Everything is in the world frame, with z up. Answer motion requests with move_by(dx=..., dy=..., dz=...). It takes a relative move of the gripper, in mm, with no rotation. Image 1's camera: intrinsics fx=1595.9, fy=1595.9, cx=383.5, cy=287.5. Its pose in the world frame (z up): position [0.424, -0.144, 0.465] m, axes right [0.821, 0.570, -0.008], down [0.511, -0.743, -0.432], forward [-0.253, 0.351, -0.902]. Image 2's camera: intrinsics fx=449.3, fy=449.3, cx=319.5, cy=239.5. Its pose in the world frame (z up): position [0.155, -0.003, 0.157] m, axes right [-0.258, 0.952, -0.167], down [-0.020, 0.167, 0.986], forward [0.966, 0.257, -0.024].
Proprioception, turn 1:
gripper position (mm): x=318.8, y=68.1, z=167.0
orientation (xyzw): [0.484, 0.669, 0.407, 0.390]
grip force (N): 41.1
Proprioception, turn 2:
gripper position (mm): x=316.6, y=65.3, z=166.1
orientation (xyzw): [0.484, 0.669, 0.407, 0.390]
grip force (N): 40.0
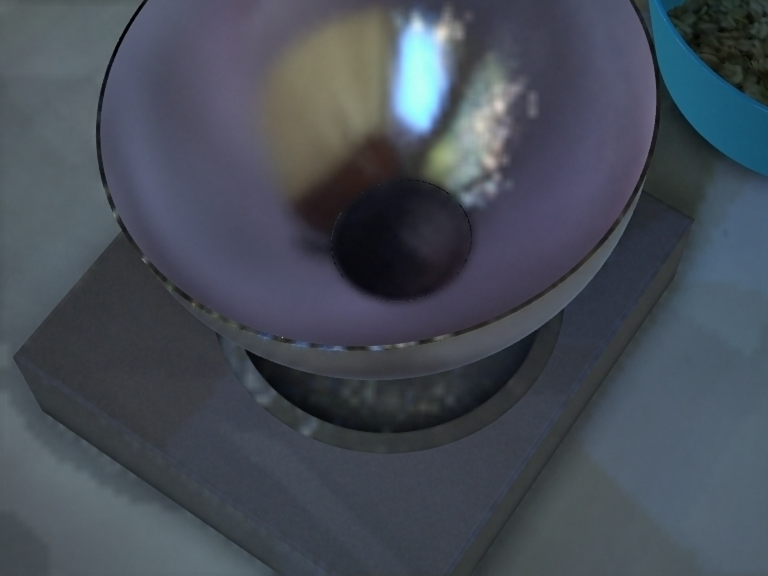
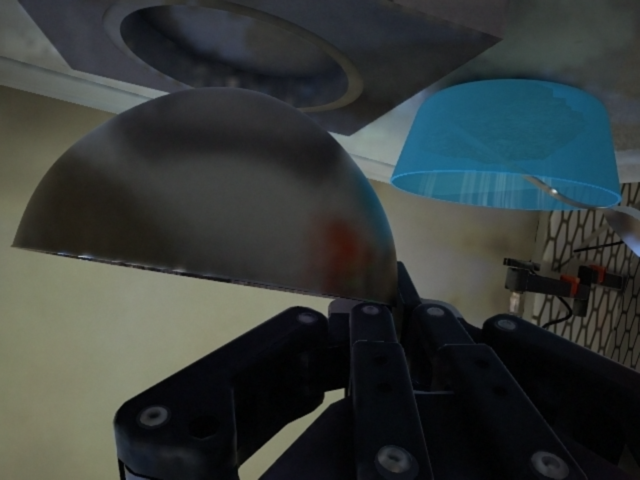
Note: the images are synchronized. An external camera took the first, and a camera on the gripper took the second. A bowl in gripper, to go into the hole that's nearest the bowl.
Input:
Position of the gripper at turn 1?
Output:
x=318.8, y=68.1, z=167.0

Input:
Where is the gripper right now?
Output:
x=316.6, y=65.3, z=166.1

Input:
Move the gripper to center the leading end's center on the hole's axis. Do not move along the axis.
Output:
move_by(dx=0.2, dy=-7.1, dz=0.0)

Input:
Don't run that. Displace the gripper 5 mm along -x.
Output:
move_by(dx=-5.0, dy=0.0, dz=0.0)

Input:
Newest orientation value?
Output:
[0.484, 0.669, 0.407, 0.390]
